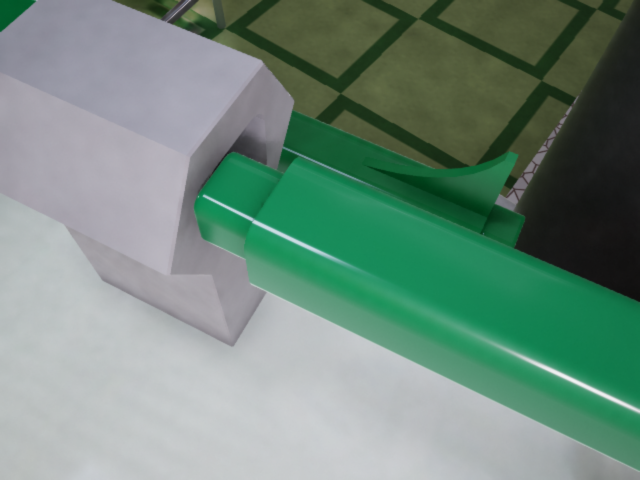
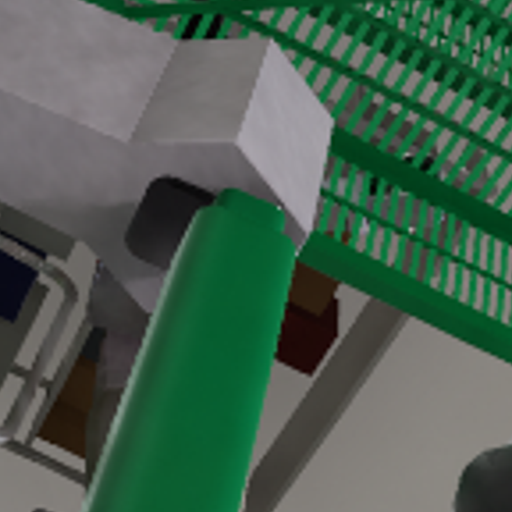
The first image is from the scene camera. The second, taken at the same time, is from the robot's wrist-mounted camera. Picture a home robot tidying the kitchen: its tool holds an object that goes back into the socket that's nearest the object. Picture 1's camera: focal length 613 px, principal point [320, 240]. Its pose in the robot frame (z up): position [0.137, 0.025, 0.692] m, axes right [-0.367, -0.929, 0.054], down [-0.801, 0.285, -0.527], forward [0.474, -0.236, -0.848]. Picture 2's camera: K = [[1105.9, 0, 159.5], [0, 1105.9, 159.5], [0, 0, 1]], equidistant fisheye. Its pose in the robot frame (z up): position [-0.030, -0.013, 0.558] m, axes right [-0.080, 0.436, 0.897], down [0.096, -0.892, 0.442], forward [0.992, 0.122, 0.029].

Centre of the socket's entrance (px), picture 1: [238, 179]
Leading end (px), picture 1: [216, 195]
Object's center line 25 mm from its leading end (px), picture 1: [323, 244]
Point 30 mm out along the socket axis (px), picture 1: [355, 232]
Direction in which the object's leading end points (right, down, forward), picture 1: [-0.89, -0.41, 0.20]
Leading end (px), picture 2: [243, 222]
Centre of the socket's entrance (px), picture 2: [188, 233]
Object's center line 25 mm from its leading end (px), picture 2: [223, 291]
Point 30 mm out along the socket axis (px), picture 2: [158, 316]
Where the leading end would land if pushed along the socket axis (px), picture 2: [245, 216]
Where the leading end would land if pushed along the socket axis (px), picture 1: [207, 190]
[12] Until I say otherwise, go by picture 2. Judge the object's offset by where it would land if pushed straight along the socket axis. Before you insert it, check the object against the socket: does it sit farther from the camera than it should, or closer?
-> Closer
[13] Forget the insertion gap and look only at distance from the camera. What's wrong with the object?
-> Too close to the camera.
